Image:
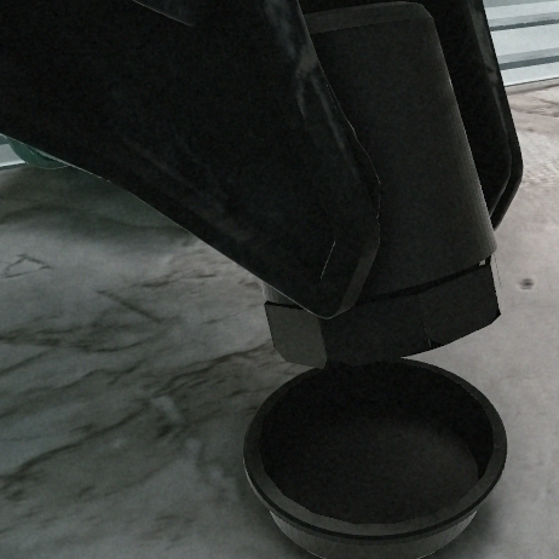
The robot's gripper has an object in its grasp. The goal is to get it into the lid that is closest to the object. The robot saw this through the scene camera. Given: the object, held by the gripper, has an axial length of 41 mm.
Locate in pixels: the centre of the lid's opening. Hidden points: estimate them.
[378, 435]
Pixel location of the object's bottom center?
[395, 326]
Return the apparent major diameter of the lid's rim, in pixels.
233 px
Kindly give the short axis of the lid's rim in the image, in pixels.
161 px
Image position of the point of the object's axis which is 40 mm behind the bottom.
[330, 24]
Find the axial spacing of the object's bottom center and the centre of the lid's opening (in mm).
17.9 mm
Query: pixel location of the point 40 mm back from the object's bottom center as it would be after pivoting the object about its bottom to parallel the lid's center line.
[412, 40]
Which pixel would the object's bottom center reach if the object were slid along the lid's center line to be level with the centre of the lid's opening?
[389, 427]
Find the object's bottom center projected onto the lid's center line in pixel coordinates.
[384, 333]
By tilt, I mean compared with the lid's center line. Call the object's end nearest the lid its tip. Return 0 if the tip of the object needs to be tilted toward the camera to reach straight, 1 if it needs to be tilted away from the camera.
1
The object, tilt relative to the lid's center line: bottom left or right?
right
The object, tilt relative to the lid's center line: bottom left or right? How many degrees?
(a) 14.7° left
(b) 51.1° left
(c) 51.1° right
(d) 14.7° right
d
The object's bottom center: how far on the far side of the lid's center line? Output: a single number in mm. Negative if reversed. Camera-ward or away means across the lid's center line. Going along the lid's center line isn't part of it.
1.6
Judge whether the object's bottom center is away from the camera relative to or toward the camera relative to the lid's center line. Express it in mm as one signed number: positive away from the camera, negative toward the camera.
1.6
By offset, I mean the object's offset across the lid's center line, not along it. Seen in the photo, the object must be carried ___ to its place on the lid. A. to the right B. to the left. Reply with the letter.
B
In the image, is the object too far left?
No
